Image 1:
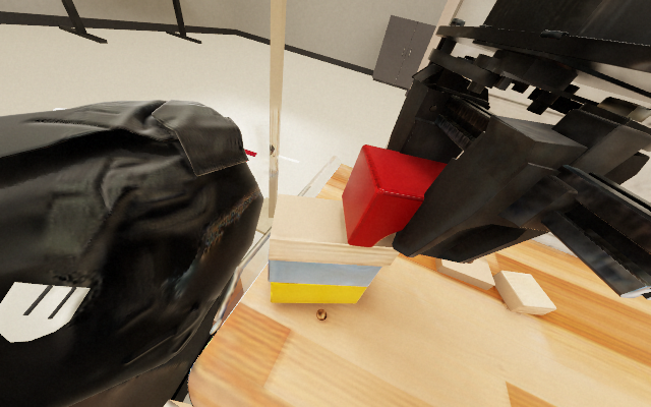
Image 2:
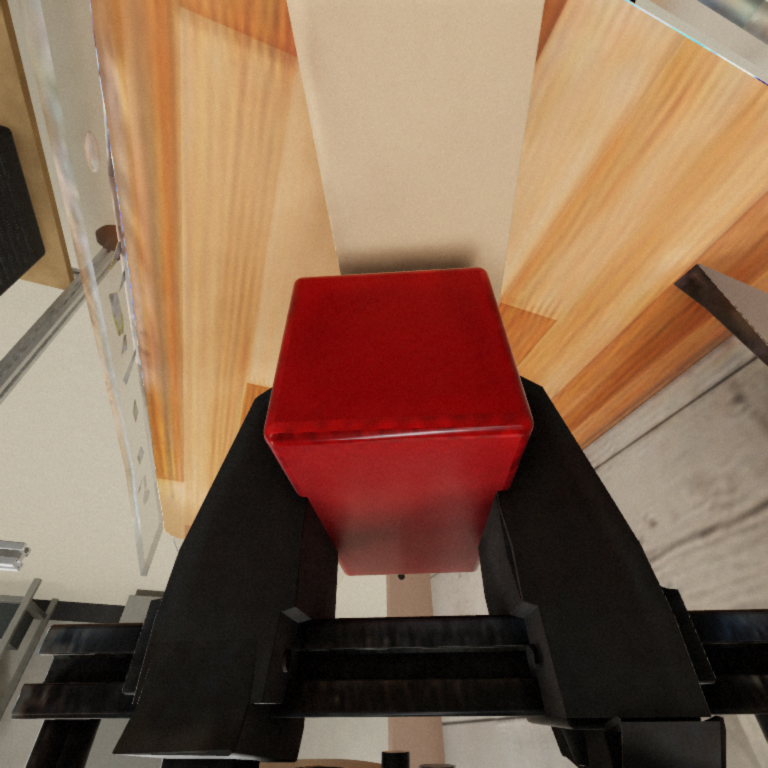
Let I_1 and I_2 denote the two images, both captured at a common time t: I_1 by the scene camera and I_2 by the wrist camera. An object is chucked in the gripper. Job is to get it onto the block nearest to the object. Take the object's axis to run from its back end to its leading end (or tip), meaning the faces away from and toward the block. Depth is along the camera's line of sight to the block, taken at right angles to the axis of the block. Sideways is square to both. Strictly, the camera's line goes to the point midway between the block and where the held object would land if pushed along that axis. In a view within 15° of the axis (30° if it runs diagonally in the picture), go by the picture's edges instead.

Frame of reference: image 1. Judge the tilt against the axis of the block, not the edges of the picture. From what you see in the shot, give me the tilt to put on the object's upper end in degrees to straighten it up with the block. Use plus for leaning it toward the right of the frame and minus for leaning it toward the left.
-3°

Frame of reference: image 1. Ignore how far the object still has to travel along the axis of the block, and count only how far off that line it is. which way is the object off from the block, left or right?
right
